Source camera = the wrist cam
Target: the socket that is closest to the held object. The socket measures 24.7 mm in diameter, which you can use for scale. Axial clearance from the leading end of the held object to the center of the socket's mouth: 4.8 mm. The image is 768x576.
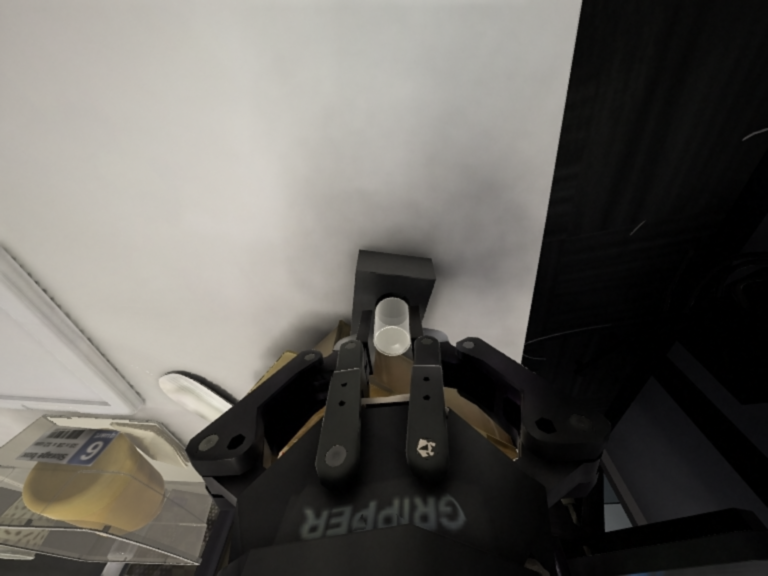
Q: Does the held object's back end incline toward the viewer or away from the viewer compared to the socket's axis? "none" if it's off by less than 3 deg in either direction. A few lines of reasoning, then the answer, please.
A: Leading end at (392,312)
30 mm back along its center line: (392,338)
If it were straight, that would be at (393,347)
The difference has a component of 7.6 px toward the viewer
At about 1.07 px/mm, that's 7.6 / 1.07 = 7.1 mm
Its back end leans asin(7.1 / 30) = 14° that way, so its leading end points away from the viewer
Final answer: Toward

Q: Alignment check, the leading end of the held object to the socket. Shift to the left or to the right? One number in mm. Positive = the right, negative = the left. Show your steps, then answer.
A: Leading end at (392,312), socket at (392,305)
Gap along the axis ≈ 4.8 mm
Pushed straight in, it lands at (392,307)
Its miss has a component of 0.3 px to the left
Scale that way ≈ 1.41 px/mm
Offset = 0.3 / 1.41 = 0.2 mm
Final answer: 0.2

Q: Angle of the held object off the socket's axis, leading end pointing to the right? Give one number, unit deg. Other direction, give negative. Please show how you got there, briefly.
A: Leading end at (392,312)
30 mm back along its center line: (392,338)
If it were straight, that would be at (393,347)
The difference has a component of 0.8 px to the left
At about 1.67 px/mm, that's 0.8 / 1.67 = 0.5 mm
Its back end leans asin(0.5 / 30) = 1° that way, so its leading end points to the right
Final answer: 1
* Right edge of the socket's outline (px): (410,305)
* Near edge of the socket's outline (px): (392,292)
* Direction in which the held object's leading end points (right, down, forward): [0.04, -0.43, 0.90]
